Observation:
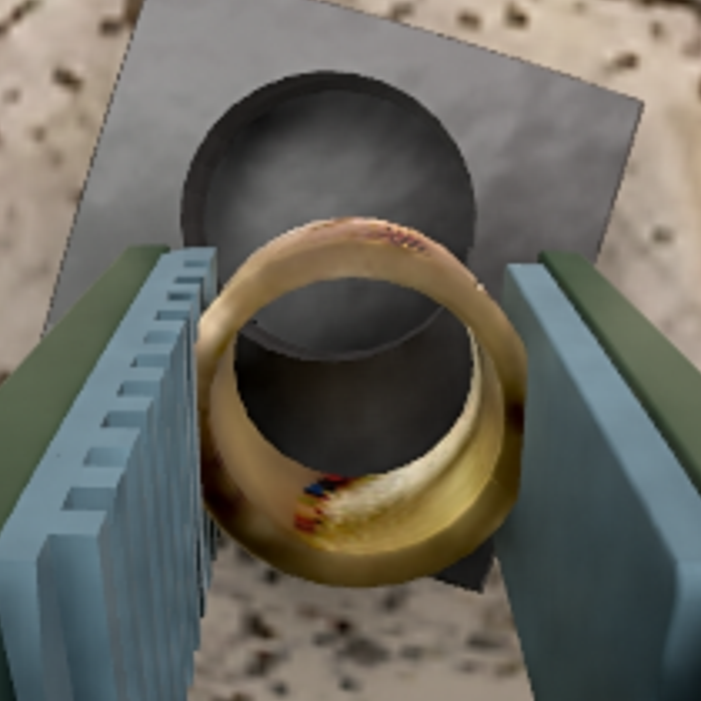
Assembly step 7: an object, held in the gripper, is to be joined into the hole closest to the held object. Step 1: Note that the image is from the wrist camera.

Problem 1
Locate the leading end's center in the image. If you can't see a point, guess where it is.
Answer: [353, 365]
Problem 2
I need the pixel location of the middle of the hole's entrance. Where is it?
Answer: [326, 216]
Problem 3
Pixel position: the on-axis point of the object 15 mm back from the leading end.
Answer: [356, 412]
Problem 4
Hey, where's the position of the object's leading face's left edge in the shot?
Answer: [203, 367]
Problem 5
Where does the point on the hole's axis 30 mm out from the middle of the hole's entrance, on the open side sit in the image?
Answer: [280, 190]
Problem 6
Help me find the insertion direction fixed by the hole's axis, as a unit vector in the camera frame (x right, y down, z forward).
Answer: [0.09, -0.13, 0.99]
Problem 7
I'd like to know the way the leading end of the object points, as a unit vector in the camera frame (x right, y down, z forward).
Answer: [0.01, -0.26, 0.97]
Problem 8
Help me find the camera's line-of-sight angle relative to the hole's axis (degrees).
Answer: 6°
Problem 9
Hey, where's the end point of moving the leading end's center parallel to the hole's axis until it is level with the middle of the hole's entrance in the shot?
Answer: [358, 359]
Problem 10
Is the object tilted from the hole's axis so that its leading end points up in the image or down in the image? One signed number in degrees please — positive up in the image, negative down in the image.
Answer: 8
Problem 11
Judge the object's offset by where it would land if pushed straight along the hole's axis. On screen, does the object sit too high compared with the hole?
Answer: No
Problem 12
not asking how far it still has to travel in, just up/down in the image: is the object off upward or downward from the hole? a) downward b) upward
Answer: a
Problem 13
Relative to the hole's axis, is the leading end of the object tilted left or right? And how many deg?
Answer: left, 5°
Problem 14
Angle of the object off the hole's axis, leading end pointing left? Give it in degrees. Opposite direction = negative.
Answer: 5
